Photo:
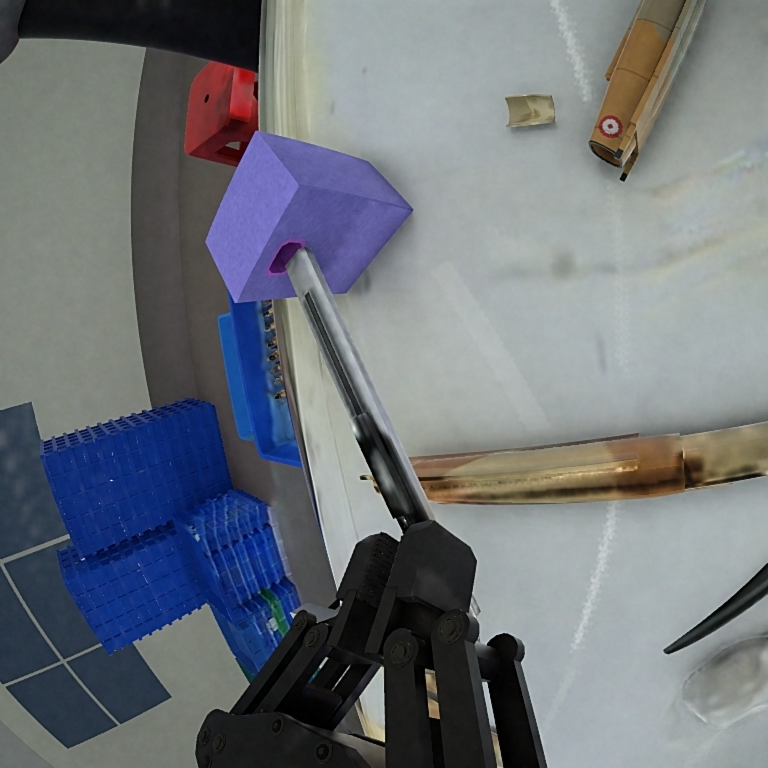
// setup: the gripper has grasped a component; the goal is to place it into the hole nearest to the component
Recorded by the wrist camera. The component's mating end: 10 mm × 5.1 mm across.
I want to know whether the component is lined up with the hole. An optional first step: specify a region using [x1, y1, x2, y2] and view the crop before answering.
[210, 190, 380, 360]
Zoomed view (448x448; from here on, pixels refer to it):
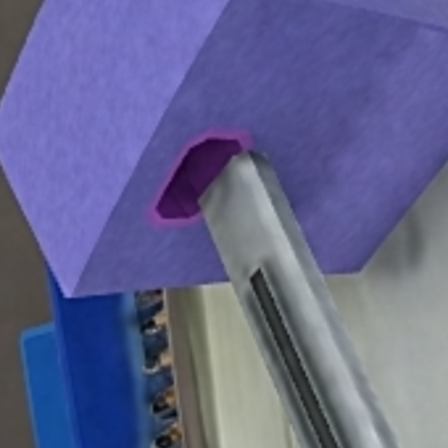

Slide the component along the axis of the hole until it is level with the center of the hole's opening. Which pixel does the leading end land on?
[214, 154]

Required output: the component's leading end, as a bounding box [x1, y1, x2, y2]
[197, 151, 268, 209]

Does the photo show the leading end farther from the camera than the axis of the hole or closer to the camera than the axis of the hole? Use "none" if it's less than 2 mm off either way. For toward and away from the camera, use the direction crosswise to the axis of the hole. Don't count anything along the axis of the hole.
Closer

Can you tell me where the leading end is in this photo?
[232, 181]

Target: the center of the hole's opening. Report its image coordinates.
[198, 179]

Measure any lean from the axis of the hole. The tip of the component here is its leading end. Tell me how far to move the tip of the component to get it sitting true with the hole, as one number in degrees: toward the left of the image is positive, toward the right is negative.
8°

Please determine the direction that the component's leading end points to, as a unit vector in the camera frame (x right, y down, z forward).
[-0.42, -0.89, 0.19]

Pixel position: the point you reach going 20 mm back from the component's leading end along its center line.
[295, 327]
